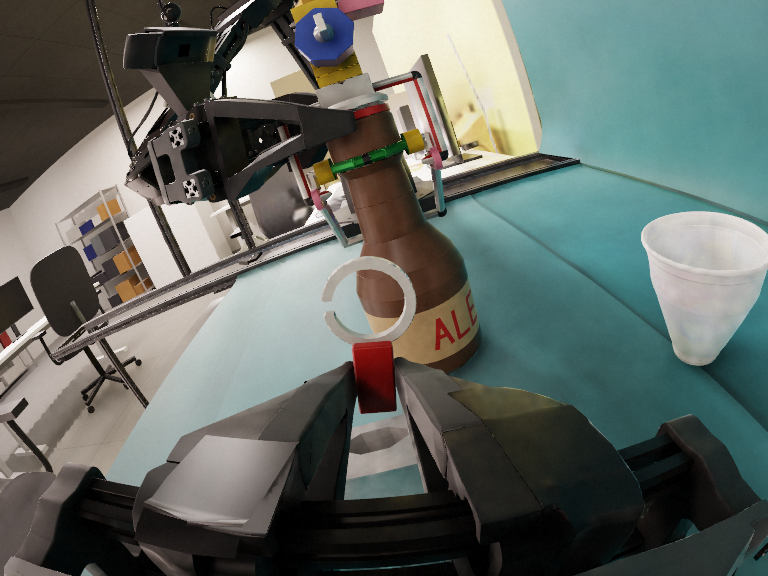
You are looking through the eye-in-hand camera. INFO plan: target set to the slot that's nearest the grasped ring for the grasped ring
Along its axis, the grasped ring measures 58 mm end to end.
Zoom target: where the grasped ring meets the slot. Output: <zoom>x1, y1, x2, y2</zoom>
<zoom>200, 160, 550, 510</zoom>
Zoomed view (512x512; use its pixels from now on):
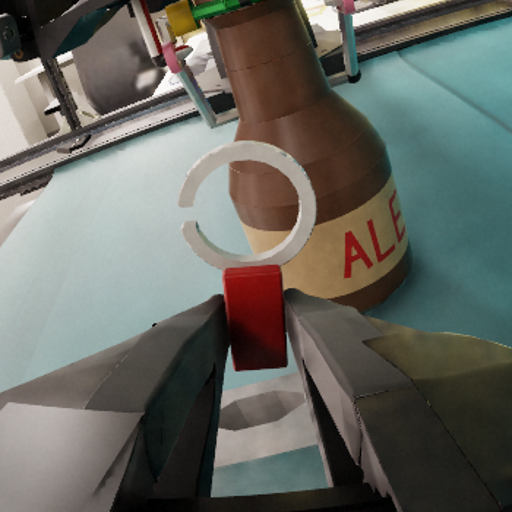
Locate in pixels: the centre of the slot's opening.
[255, 410]
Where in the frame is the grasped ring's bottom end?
[260, 359]
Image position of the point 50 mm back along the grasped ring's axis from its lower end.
[244, 176]
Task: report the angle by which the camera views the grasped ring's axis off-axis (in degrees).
54°
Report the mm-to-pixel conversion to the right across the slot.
3.5
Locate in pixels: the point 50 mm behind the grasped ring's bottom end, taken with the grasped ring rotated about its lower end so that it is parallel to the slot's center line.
[185, 196]
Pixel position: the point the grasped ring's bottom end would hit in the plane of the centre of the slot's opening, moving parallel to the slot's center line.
[282, 404]
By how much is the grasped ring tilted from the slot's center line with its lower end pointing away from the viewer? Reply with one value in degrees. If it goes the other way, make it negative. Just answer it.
-2
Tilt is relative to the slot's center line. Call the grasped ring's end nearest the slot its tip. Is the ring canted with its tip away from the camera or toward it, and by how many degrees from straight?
Tip toward the camera, 2°
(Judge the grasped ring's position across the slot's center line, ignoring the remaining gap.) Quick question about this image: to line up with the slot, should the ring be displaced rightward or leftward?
It should be displaced leftward.
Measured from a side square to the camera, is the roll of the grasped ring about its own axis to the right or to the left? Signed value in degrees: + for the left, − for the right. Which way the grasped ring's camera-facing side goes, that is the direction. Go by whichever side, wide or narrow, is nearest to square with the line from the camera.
1
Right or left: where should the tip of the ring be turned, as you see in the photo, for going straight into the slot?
right
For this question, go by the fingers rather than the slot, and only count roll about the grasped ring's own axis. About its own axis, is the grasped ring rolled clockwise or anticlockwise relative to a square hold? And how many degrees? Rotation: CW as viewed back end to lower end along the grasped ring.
0°
